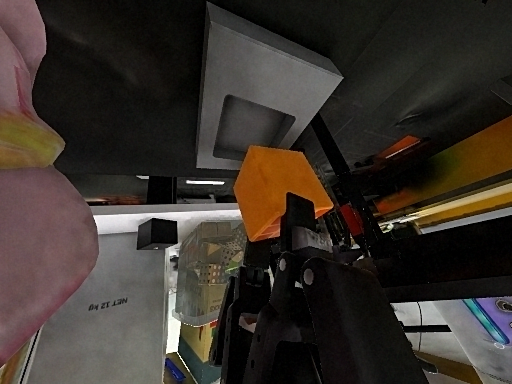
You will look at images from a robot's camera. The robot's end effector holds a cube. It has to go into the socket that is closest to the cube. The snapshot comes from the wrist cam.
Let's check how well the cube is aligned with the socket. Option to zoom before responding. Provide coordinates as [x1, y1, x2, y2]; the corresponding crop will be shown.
[130, 80, 370, 320]
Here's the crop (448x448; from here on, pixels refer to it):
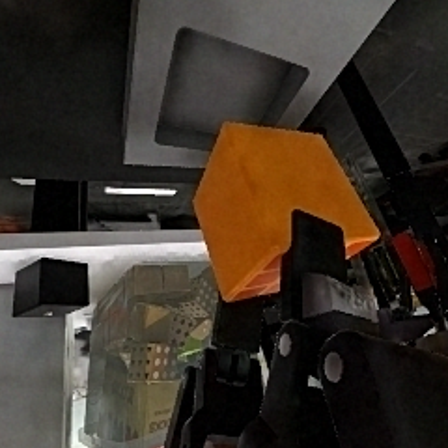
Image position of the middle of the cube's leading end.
(253, 168)
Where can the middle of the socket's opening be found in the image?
(226, 109)
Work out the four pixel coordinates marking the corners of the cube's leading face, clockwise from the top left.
(222, 120), (326, 126), (272, 198), (190, 204)
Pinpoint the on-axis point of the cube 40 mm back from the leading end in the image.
(283, 237)
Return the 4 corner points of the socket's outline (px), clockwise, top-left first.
(177, 26), (318, 61), (254, 156), (151, 149)
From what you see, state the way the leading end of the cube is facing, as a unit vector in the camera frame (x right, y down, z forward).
[-0.30, -0.83, 0.46]
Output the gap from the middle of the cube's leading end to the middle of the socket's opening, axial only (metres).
0.015 m
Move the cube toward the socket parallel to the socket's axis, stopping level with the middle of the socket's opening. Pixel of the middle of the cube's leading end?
(246, 144)
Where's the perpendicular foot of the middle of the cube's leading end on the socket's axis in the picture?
(233, 136)
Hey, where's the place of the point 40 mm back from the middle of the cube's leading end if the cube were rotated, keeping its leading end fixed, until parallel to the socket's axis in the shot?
(273, 241)
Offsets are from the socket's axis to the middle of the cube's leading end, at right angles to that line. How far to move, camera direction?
29 mm toward the camera.
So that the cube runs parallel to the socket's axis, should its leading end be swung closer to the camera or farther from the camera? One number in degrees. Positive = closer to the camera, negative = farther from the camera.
+2.2
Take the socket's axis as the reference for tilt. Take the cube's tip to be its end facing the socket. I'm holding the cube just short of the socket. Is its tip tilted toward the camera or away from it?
Away from the camera.
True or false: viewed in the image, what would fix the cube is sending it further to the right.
False
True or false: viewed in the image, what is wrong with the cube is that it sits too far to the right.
True
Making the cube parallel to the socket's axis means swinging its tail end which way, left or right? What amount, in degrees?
Left, 6.4°
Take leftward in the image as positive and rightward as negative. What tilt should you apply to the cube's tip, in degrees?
-6.4°
